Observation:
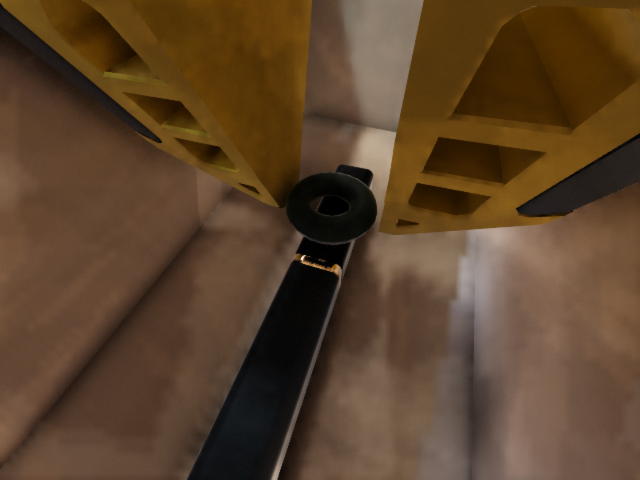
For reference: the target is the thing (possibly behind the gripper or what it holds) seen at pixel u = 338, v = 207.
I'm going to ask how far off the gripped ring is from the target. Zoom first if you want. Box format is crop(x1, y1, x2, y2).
crop(200, 90, 440, 330)
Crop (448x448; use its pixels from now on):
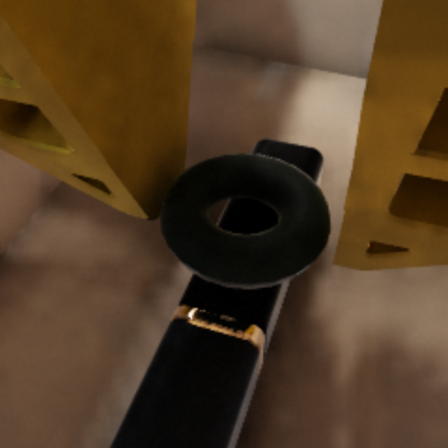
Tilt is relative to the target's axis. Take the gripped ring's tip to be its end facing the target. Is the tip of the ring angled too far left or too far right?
Too far left
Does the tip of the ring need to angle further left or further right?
Further right
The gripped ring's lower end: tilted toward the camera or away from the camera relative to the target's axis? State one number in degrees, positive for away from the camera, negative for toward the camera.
-5
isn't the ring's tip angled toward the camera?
yes
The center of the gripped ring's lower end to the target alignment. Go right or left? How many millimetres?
Right, 2 mm
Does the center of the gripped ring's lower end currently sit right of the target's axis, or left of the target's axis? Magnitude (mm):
Left, 2 mm
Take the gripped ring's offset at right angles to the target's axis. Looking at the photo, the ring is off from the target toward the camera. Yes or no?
Yes
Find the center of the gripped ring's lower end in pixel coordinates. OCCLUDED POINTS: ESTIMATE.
(243, 230)
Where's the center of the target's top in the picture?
(258, 219)
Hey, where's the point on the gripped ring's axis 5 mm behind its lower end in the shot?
(245, 205)
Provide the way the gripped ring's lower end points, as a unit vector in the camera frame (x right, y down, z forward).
[-0.01, 0.65, 0.76]
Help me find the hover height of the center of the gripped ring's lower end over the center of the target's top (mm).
4 mm
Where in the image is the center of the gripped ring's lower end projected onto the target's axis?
(259, 201)
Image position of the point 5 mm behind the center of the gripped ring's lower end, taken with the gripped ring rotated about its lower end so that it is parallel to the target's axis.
(244, 207)
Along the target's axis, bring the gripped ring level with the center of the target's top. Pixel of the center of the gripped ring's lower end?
(243, 247)
